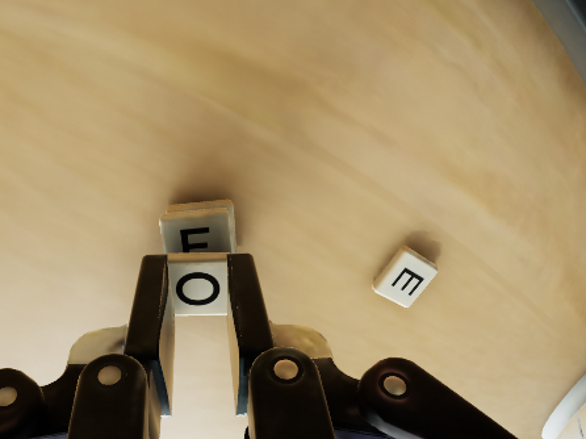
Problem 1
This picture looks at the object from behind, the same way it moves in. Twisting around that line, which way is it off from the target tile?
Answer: Clockwise.
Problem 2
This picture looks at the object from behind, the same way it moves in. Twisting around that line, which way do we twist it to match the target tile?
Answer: Counterclockwise.
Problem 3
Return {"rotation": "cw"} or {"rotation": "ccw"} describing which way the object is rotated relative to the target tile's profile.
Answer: {"rotation": "cw"}
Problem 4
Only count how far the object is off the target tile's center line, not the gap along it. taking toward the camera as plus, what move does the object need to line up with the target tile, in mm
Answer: +8 mm
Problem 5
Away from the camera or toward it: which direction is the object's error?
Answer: Away from the camera.
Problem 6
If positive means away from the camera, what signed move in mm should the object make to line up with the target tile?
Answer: -8 mm
